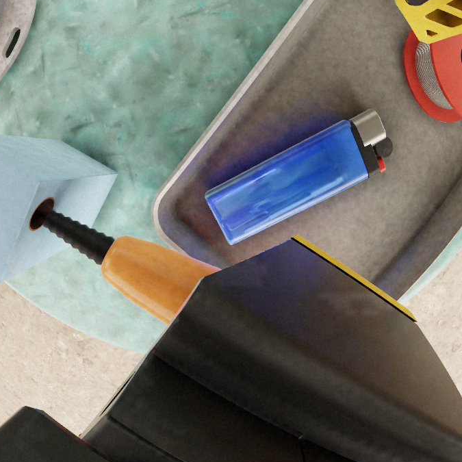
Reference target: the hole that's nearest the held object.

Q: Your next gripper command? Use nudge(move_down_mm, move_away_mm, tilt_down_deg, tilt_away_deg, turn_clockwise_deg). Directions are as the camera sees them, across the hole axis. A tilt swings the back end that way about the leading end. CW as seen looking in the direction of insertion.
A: nudge(0.1, -3.4, 3, 0, 0)
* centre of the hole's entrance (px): (42, 214)
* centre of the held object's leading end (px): (48, 218)
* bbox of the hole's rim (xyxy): [30, 198, 53, 229]
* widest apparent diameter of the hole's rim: 36 px
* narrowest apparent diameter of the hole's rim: 14 px
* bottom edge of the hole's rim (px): (32, 229)
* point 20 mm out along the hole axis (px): (93, 248)
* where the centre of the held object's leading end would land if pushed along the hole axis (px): (45, 216)
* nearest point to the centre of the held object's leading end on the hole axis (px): (44, 216)
